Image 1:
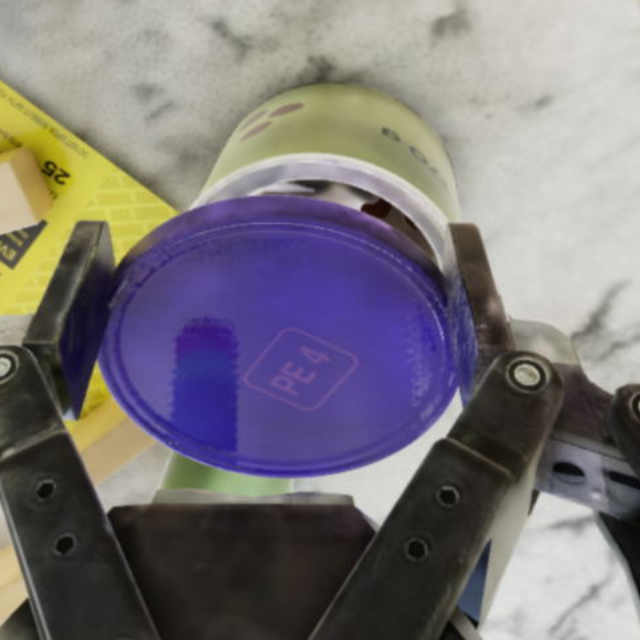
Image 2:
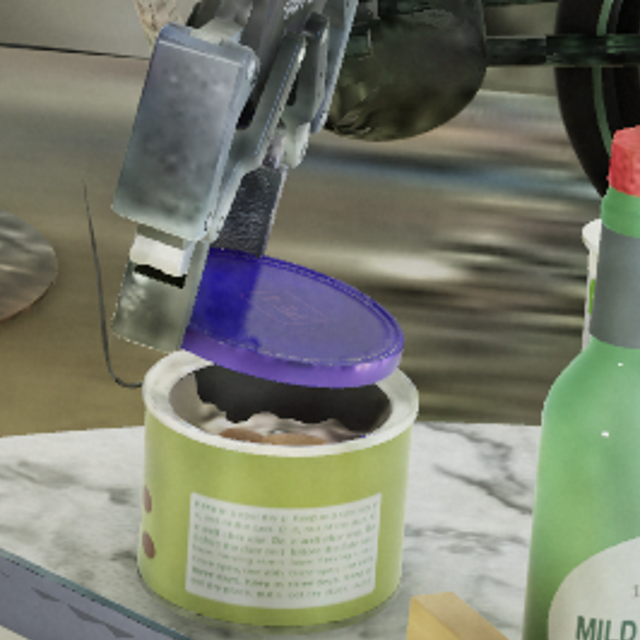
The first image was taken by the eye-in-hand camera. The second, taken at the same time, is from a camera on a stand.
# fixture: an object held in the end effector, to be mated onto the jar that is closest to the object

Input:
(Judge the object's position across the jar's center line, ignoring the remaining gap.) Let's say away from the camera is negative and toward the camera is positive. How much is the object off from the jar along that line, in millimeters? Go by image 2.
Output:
+4.6 mm

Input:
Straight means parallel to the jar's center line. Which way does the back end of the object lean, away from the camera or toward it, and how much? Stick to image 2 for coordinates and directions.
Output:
Away from the camera, 2 degrees.

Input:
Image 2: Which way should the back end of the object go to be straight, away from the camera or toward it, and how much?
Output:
Toward the camera, 2 degrees.

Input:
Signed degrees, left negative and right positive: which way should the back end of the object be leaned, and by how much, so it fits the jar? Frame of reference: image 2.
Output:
-12°

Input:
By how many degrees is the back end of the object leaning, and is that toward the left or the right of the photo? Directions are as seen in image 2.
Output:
12°, toward the right.

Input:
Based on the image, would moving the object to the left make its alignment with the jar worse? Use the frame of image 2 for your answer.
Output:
Yes

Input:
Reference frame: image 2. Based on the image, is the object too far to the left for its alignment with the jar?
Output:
Yes

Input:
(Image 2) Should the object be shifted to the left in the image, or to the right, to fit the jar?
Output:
It should be shifted to the right.
